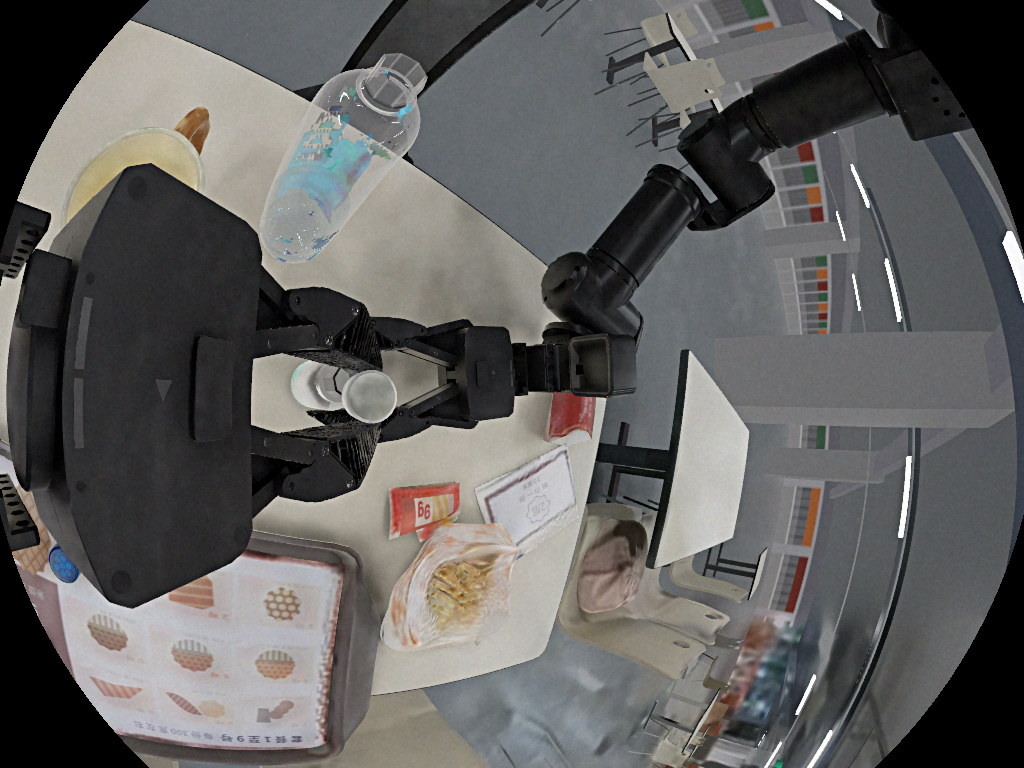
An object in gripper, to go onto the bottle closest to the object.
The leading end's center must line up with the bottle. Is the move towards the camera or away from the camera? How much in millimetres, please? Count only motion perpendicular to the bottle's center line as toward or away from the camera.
Towards, 4 mm
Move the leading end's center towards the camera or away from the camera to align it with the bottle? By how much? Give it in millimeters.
Towards, 4 mm
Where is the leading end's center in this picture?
(364, 396)
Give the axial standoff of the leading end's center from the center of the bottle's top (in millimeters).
15 mm
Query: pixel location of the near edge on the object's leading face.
(341, 397)
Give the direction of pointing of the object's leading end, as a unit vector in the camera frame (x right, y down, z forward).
[-0.53, 0.03, 0.85]
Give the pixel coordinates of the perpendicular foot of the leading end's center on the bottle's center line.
(357, 380)
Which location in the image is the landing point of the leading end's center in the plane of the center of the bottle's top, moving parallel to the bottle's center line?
(355, 396)
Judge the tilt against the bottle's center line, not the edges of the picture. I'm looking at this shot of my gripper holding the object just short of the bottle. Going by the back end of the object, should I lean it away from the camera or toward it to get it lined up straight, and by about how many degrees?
Away from the camera, 13°
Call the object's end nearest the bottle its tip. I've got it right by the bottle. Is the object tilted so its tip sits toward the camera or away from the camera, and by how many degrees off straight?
Tip away from the camera, 13°
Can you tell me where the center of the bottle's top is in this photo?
(349, 380)
